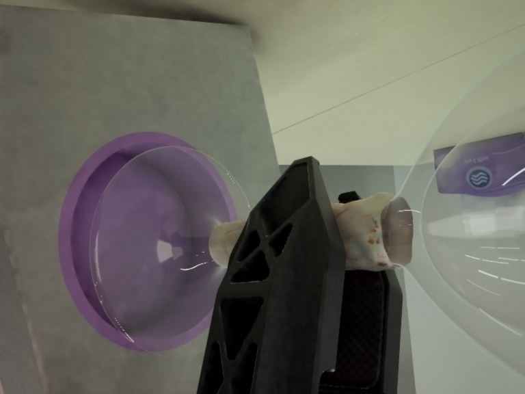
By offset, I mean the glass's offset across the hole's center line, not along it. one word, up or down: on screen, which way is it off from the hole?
down
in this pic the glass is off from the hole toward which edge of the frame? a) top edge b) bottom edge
b
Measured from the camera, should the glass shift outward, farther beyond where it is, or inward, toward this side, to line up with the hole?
Outward
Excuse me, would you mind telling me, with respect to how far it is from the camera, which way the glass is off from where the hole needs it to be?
Too near the camera
